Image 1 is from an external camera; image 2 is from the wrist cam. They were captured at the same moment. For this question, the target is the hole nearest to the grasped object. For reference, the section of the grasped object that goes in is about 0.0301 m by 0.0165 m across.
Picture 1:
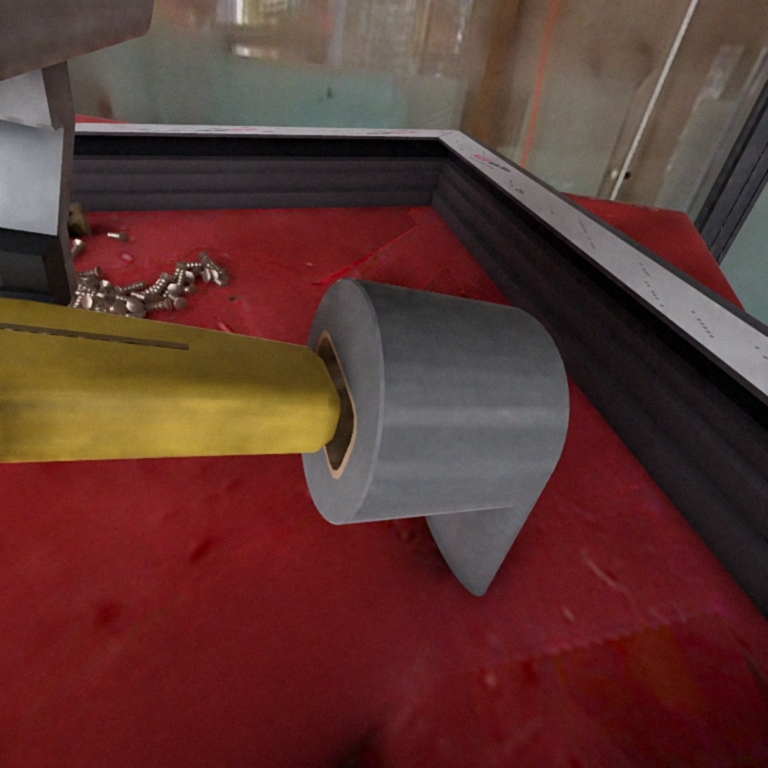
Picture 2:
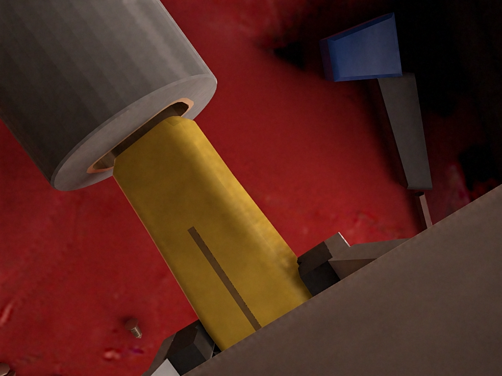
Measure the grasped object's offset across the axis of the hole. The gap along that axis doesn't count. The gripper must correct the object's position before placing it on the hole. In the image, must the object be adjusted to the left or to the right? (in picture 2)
To the left

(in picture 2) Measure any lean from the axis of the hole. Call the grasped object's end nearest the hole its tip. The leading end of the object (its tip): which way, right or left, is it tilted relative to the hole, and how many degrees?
Right, 2.5°

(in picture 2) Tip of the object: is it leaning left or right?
Right.

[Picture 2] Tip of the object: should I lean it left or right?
Left.

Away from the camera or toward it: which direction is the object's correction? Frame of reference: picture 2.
Away from the camera.
